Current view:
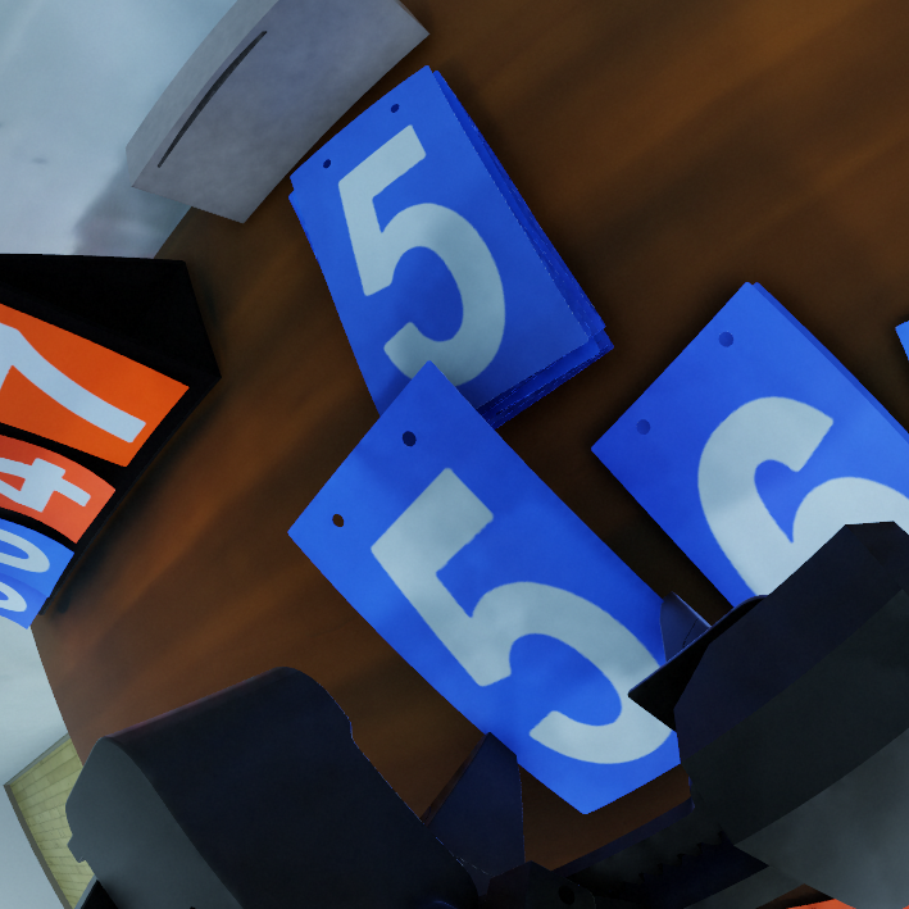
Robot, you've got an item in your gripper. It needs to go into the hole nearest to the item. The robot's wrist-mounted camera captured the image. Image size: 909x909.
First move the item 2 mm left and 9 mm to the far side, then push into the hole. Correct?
No. That move goes the wrong way. Tilt the item's rear end 17° left and 4° to the near side, pivoting on its leading end. Shift the item 2 mm left and 9 mm to the near side. Then slide it straight in.
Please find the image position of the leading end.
[346, 453]
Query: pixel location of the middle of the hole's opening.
[205, 100]
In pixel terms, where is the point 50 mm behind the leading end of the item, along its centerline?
[463, 576]
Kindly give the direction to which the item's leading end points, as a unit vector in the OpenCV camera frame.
[-0.71, -0.70, 0.09]
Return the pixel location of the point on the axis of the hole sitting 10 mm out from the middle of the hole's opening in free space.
[208, 111]
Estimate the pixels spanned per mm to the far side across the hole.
1.8
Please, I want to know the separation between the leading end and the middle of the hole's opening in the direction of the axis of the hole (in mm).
175 mm
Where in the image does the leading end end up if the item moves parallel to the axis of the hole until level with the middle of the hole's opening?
[214, 113]
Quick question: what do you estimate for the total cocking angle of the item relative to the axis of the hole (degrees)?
18°
